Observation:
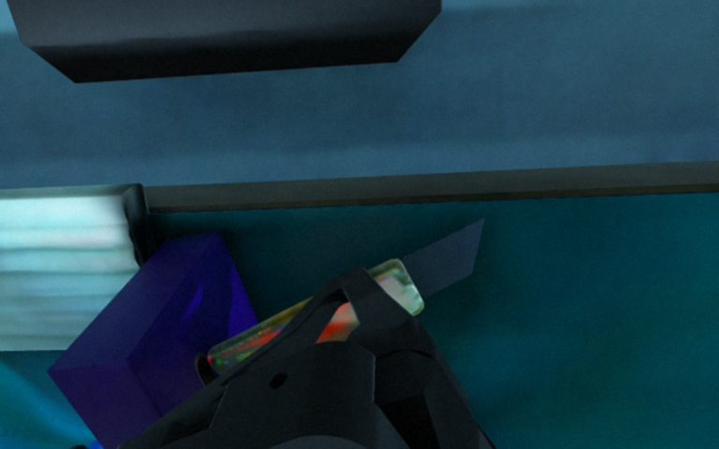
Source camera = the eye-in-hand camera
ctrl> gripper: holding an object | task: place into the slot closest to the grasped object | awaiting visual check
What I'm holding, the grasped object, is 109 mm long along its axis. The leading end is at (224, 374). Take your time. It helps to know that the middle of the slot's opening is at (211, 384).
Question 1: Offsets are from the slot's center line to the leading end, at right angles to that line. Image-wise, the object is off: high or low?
High

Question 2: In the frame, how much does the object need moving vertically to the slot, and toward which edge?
3 mm, toward the bottom edge

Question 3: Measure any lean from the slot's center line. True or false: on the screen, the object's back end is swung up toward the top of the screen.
True

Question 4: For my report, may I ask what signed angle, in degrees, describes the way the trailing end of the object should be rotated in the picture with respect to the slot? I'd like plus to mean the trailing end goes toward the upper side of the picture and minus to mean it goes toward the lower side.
-17°
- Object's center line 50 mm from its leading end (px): (344, 315)
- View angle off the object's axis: 61°
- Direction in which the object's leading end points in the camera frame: [-0.89, 0.46, 0.10]
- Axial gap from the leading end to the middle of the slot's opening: 5 mm
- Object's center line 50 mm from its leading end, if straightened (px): (356, 357)
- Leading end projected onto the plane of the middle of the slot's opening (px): (211, 376)
